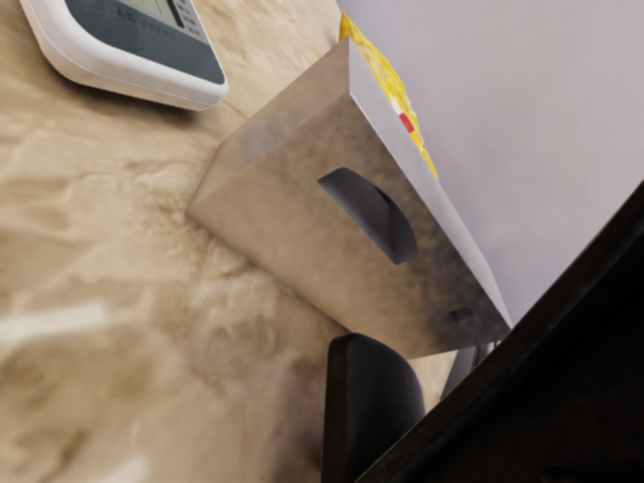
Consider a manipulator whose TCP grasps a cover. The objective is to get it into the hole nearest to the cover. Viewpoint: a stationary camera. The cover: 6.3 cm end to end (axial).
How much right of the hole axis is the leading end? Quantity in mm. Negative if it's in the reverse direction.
-2

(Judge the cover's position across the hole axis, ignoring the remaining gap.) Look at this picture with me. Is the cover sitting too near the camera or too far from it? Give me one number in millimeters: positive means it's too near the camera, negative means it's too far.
-19 mm

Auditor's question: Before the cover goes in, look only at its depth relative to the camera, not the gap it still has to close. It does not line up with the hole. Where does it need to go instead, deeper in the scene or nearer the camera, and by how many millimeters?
Nearer the camera, 19 mm
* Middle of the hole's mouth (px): (380, 219)
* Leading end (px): (384, 353)
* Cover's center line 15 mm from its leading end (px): (389, 416)
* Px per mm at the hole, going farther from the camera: 2.5
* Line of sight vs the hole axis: 44°
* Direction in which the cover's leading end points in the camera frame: [0.07, -0.73, 0.68]
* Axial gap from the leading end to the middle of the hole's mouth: 31 mm
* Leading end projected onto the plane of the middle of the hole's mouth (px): (377, 262)
